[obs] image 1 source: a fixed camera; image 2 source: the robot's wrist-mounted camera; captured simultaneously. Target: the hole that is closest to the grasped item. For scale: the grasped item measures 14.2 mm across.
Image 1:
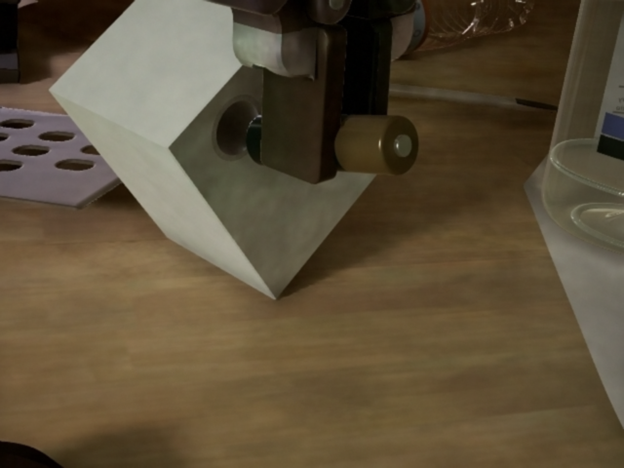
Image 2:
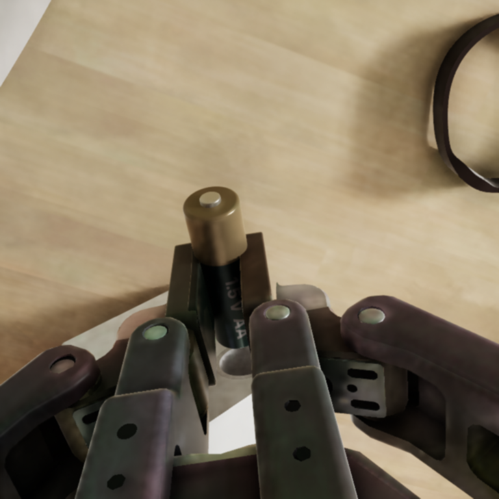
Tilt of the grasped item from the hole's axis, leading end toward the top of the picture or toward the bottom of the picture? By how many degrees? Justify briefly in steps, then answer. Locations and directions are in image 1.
Leading end at (263, 139)
50 mm back along its center line: (403, 145)
If it were straight, that would be at (406, 203)
The difference has a component of 51.0 px toward the top of the picture
At about 4.22 px/mm, that's 51.0 / 4.22 = 12.1 mm
Its back end leans asin(12.1 / 50) = 14° that way, so its leading end points toward the bottom of the picture
=> 14° down
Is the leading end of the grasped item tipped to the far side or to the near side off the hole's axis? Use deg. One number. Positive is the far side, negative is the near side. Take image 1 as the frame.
9
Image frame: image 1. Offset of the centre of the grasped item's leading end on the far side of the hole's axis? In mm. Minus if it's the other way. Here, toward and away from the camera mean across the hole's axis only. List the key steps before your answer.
Image 1: leading end at (263, 139), hole at (237, 128)
Image 2: leading end at (238, 332), hole at (244, 359)
Let g be the gap along the axis, d the offset away from image 1's camera, and s the offset downward in image 1
s ≈ 0.1 mm
In image 1 it looks 7.4 mm out along the axis: 0.73 g + 0.68 d = 7.4
In image 2 it looks -0.2 mm across the axis (right is positive): -0.84 d + 0.54 s = -0.2
Solving: g = 9.9 mm, d = 0.3 mm
=> 0.3
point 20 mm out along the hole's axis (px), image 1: (288, 150)
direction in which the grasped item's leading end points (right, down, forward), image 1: [-0.70, -0.10, 0.71]
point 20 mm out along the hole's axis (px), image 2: (232, 304)
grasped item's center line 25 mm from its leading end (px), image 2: (225, 272)
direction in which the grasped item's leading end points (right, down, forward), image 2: [0.12, 0.75, 0.65]
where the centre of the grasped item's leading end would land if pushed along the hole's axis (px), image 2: (243, 359)
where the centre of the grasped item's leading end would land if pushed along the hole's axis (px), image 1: (238, 128)
